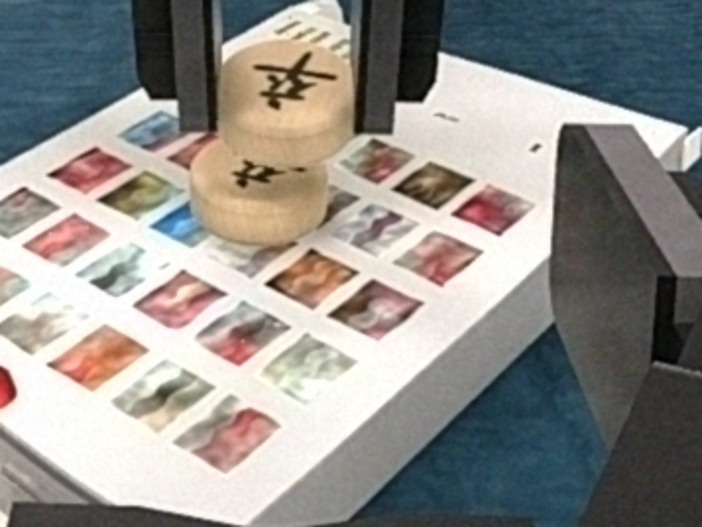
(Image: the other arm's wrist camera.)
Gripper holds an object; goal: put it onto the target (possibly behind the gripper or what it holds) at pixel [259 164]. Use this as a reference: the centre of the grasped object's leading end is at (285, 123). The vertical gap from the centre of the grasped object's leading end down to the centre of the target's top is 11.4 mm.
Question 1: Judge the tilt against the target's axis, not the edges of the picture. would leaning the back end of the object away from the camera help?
yes
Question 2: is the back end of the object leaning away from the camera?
no
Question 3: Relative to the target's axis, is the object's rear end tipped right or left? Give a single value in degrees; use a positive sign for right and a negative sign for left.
-1.1
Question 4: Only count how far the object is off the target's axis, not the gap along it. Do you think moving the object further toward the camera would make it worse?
Yes
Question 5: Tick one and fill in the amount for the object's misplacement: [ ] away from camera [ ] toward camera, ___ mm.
Toward camera, 4 mm
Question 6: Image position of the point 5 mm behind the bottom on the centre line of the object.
(285, 101)
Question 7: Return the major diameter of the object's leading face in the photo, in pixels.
143 px
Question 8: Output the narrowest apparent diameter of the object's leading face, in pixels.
94 px
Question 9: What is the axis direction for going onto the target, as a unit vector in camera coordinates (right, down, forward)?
[-0.01, 0.92, 0.38]
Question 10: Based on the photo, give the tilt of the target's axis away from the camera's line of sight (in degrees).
57.4 deg
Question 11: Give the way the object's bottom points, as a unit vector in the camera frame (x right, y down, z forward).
[0.02, 0.84, 0.54]
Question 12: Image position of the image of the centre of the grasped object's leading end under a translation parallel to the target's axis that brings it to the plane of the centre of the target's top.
(284, 177)
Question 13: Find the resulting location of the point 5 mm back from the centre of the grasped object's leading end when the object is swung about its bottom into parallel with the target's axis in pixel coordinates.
(286, 98)
